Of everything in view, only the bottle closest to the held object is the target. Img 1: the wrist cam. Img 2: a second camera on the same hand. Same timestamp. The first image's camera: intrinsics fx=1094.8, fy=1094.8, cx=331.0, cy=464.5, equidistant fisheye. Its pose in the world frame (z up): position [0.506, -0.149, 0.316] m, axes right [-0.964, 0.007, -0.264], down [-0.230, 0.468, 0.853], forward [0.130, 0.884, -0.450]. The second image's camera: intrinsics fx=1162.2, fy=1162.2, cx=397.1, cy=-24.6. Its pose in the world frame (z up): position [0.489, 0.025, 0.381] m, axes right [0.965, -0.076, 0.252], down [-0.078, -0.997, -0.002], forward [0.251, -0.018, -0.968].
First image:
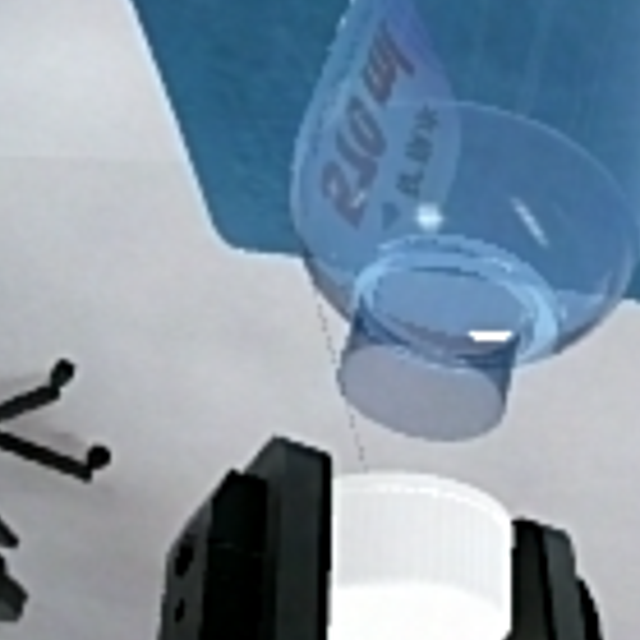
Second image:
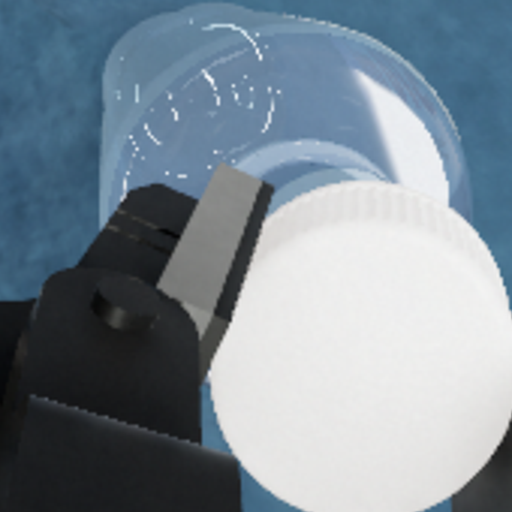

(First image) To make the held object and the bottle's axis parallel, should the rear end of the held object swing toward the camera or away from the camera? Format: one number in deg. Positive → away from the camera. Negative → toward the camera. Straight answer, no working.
3
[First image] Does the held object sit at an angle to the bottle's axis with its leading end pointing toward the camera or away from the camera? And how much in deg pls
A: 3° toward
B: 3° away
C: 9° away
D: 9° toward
B
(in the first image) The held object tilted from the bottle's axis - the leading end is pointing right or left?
Left
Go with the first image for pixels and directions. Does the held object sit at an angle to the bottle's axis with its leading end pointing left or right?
Left
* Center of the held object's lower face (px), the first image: [393, 529]
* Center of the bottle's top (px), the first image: [452, 321]
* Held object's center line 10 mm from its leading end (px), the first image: [391, 598]
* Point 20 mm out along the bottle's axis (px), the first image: [422, 433]
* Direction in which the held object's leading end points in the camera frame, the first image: [0.05, -0.87, 0.50]
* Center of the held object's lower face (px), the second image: [364, 322]
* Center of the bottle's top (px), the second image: [304, 252]
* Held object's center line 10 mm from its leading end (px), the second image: [365, 356]
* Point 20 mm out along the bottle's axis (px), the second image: [332, 289]
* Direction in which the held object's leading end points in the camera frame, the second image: [-0.04, -0.05, 1.00]
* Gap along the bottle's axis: 35.4 mm
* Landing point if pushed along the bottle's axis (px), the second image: [307, 250]
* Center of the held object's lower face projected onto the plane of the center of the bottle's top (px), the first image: [449, 322]
